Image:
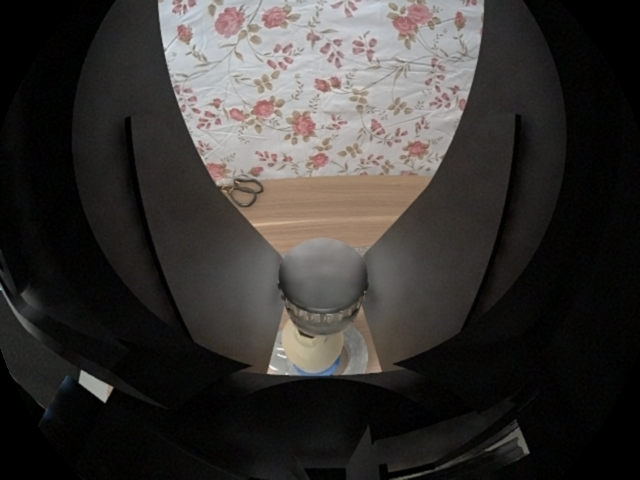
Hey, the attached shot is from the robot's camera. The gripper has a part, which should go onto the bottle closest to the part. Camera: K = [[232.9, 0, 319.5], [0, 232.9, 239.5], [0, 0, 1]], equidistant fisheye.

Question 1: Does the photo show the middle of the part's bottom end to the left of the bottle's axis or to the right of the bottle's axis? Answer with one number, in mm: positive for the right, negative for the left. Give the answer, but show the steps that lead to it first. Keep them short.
Bottom at (322, 303), bottle at (311, 323)
Gap along the axis ≈ 75.8 mm
Pushed straight on, it lands at (322, 335)
Its miss has a component of 11.2 px to the right
Scale that way ≈ 1.31 px/mm
Offset = 11.2 / 1.31 = 8.5 mm
Final answer: 8.5

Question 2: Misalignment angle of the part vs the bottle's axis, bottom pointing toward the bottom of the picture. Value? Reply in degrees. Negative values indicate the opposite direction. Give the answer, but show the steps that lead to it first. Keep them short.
Bottom at (322, 303)
20 mm back along its center line: (323, 283)
If it were straight, that would be at (323, 287)
The difference has a component of 4.0 px toward the top of the picture
At about 2.37 px/mm, that's 4.0 / 2.37 = 1.7 mm
Its back end leans asin(1.7 / 20) = 5° that way, so its bottom points toward the bottom of the picture
Final answer: 5

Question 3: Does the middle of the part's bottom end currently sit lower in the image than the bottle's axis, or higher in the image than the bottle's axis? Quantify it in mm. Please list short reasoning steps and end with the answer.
Bottom at (322, 303), bottle at (311, 323)
Gap along the axis ≈ 75.8 mm
Pushed straight on, it lands at (322, 335)
Its miss has a component of 12.2 px toward the bottom of the picture
Scale that way ≈ 1.24 px/mm
Offset = 12.2 / 1.24 = 9.8 mm
Final answer: 9.8 mm lower

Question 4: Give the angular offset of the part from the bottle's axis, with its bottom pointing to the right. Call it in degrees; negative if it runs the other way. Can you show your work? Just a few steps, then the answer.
Bottom at (322, 303)
20 mm back along its center line: (323, 283)
If it were straight, that would be at (323, 287)
The difference has a component of 0.3 px to the left
At about 2.6 px/mm, that's 0.3 / 2.6 = 0.1 mm
Its back end leans asin(0.1 / 20) = 0° that way
Final answer: 0

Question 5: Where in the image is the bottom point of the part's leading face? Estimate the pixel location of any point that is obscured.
(323, 338)
